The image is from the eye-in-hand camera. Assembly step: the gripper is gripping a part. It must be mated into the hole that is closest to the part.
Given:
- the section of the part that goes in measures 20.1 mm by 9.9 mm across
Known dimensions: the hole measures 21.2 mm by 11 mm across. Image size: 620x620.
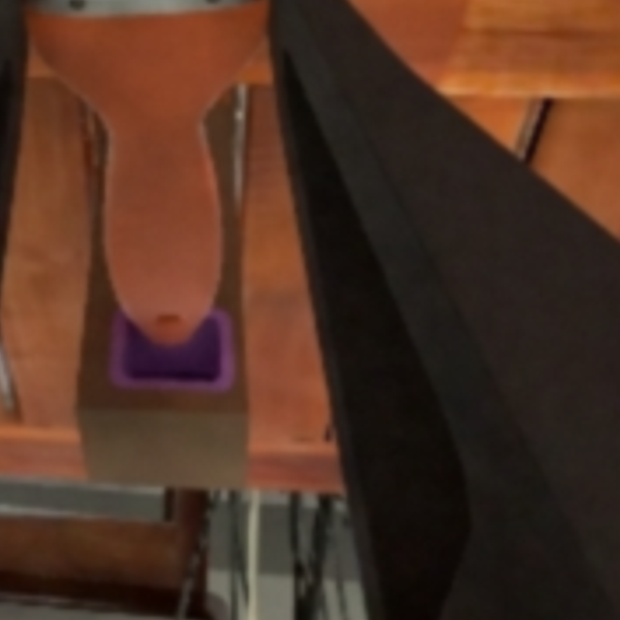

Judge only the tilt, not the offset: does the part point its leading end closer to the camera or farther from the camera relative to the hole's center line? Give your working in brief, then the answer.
If it were straight, the part would be seen about 22° from end-on
It's seen about 18° from end-on
Its back end leans 22 - 18 = 4° closer to the camera, so its leading end points farther from the camera
=> Farther

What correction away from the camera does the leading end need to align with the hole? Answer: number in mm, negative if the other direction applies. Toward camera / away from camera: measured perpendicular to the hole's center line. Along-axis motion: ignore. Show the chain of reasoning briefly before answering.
Leading end at x=169, y=325, hole at x=171, y=346
Gap along the axis ≈ 1.6 mm
Pushed straight in, it lands at x=170, y=328
Its miss has a component of 17.9 px farther from the camera
Scale that way ≈ 5.77 px/mm
Offset = 17.9 / 5.77 = 3.1 mm
=> -3.1
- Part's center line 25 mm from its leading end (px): x=166, y=273
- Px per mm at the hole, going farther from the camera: 5.9
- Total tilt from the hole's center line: 4°
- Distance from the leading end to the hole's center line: 3.1 mm
